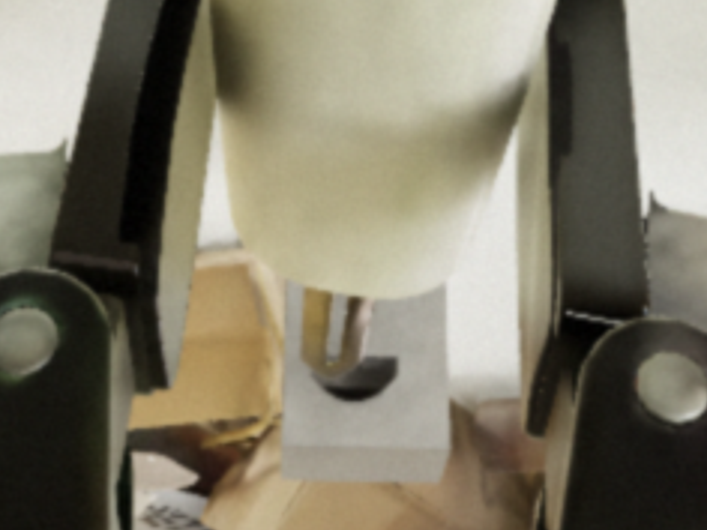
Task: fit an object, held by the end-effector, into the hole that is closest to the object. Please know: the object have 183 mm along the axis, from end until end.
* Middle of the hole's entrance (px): (353, 378)
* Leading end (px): (330, 376)
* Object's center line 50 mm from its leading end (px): (344, 275)
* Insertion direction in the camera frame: [-0.03, 0.57, 0.82]
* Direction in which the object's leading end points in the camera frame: [-0.04, 0.55, 0.84]
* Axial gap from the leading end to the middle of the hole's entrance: 9.3 mm
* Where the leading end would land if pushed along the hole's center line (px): (328, 393)

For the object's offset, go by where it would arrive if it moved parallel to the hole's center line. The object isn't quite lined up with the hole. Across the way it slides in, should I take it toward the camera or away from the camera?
away

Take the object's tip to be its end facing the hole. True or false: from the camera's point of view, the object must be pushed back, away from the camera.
True

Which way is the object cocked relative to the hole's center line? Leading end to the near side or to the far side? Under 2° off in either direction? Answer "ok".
ok

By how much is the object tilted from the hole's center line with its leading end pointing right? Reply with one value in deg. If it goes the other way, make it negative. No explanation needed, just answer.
-1

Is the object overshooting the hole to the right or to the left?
left

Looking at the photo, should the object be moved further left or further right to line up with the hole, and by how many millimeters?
Further right, 3.8 mm
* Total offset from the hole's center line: 4.8 mm
